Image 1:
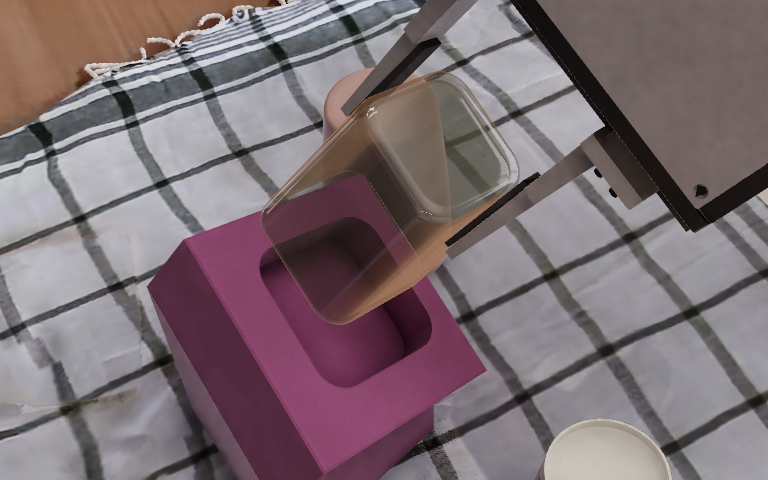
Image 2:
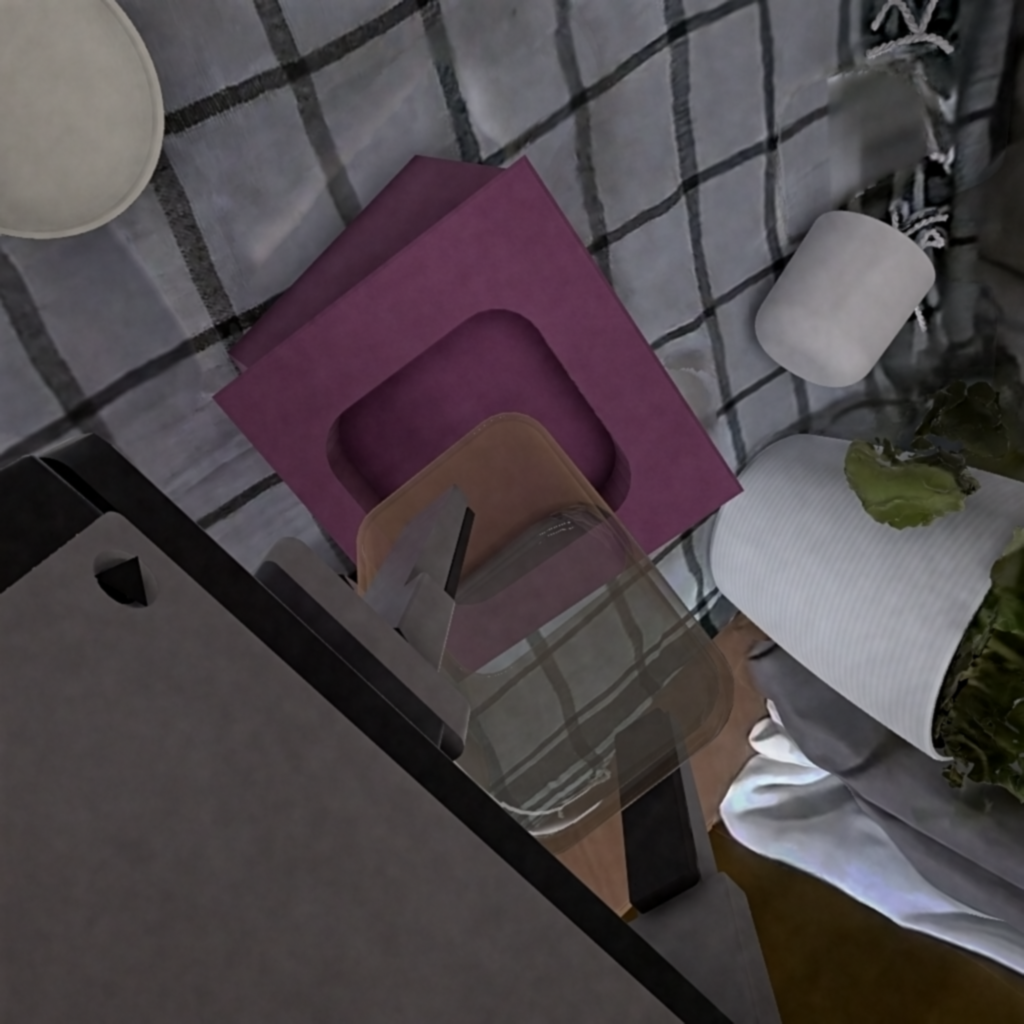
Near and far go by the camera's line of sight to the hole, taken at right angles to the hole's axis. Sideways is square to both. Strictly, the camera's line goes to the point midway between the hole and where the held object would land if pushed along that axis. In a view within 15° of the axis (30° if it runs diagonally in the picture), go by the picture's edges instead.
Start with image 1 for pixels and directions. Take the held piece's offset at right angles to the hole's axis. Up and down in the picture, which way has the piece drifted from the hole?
Up
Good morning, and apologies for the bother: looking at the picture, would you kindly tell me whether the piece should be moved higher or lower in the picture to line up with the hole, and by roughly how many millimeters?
Lower, by 19.2 mm
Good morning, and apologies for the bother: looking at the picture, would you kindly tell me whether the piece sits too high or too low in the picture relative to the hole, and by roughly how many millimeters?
Too high, by 19.2 mm
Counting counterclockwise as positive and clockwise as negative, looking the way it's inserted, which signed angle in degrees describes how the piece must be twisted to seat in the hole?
-2°
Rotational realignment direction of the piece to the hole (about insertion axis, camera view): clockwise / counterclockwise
clockwise
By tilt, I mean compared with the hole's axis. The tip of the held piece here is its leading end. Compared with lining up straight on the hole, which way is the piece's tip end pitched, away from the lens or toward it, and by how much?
Away from the lens, 6°
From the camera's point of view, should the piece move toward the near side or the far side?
Toward the near side.
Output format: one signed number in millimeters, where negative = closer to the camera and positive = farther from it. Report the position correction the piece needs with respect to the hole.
-15.6
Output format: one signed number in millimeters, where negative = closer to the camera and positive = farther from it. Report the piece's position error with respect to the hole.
15.6
